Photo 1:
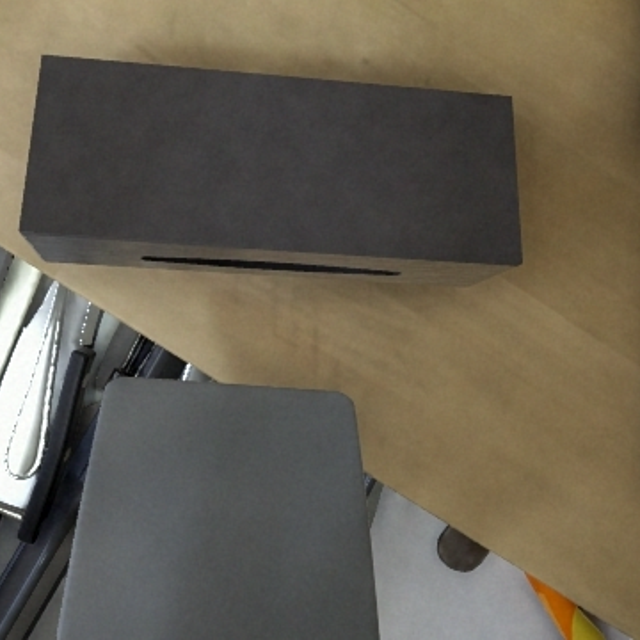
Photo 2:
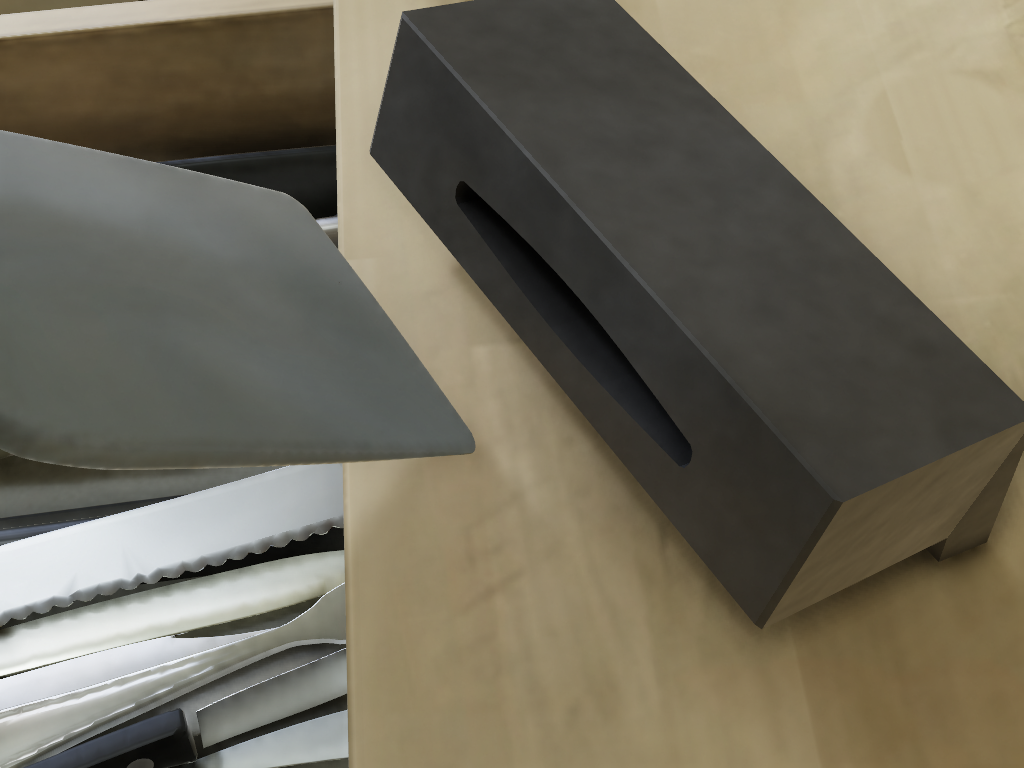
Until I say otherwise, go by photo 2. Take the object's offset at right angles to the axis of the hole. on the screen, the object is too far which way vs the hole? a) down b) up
b
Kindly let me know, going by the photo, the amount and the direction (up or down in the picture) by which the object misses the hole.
Up, 7 mm
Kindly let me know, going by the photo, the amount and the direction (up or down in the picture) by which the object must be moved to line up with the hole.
Down, 7 mm
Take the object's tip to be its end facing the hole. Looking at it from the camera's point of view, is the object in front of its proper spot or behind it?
behind
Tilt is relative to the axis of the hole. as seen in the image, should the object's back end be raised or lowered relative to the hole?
it should be lowered.
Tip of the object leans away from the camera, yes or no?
Yes
